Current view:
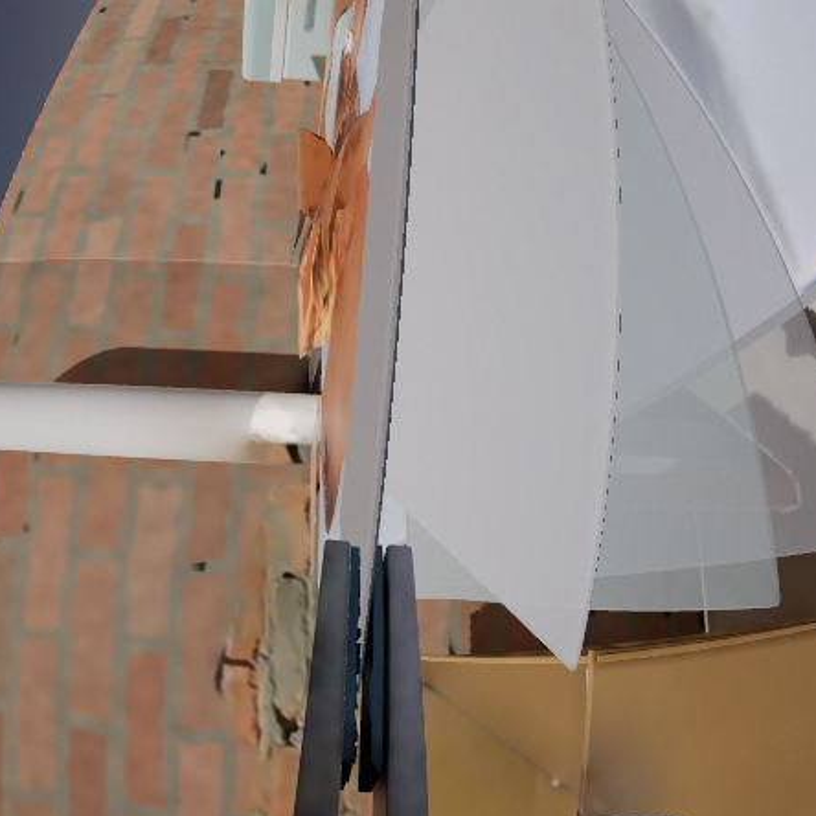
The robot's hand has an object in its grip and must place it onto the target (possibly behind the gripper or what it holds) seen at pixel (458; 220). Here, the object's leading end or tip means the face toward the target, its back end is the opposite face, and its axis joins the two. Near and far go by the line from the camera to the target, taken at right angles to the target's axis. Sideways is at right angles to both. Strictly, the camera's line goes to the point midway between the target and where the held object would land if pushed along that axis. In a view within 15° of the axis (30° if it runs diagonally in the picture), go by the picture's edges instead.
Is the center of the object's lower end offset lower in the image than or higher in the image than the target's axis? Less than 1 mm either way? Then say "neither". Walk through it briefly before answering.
Leading end at x=382, y=220, target at x=458, y=220
Gap along the axis ≈ 26.1 mm
Pushed straight on, it lands at x=457, y=229
Its miss has a component of 8.7 px toward the bottom of the picture
Scale that way ≈ 2.89 px/mm
Offset = 8.7 / 2.89 = 3.0 mm
Answer: Lower

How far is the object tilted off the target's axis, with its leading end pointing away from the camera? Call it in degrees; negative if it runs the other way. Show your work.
If it were straight, the object would be seen about 80° from end-on
It's seen about 86° from end-on
Its back end leans 86 - 80 = 6° further from the camera, so its leading end points nearer to the camera
Answer: -6

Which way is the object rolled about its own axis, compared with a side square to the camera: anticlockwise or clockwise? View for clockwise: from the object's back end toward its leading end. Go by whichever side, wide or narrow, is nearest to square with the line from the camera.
Anticlockwise

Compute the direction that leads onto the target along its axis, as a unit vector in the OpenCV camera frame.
[1.00, 0.05, 0.08]

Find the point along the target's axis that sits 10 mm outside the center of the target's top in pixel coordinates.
x=429, y=217

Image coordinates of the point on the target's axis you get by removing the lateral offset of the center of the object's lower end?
x=382, y=211

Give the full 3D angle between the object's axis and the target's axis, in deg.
6

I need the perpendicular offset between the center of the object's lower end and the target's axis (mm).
3.1
